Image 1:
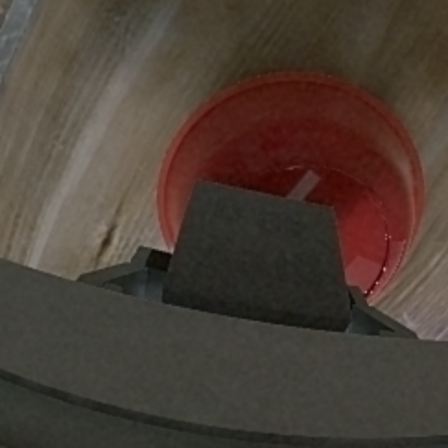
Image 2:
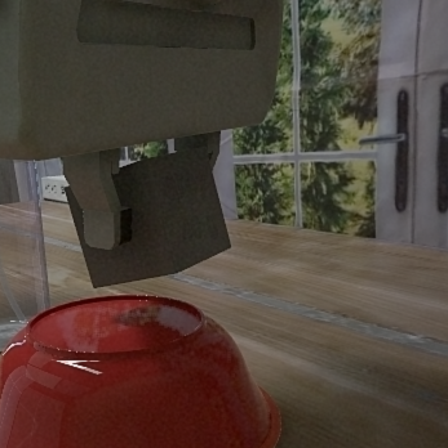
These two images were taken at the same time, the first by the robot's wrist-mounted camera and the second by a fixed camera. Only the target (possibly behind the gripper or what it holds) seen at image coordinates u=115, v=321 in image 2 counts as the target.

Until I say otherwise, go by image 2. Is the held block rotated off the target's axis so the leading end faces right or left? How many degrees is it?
right, 13°

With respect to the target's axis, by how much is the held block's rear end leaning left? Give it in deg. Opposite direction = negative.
+13

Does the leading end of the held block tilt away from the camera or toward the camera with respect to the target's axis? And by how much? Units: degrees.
toward, 8°

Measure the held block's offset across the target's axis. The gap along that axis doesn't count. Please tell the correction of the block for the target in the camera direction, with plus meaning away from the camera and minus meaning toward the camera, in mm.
-13.5 mm

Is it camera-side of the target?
No.

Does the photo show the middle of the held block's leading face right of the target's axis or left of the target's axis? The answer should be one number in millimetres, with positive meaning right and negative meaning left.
+25.9

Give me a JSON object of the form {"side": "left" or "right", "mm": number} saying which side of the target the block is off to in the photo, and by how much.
{"side": "right", "mm": 25.9}
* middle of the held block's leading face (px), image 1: (251, 244)
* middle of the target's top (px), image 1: (300, 255)
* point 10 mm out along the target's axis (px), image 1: (302, 265)
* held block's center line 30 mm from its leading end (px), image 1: (246, 301)
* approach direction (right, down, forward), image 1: [-0.01, -0.29, 0.96]
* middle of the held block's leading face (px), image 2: (162, 268)
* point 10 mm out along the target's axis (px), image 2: (113, 302)
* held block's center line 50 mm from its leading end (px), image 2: (136, 173)
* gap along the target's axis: 23.0 mm
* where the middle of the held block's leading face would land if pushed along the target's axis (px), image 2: (164, 310)
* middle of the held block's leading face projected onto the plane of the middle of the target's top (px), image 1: (252, 220)

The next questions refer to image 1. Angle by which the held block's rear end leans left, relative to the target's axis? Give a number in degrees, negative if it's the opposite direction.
+3

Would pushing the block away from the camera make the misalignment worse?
No
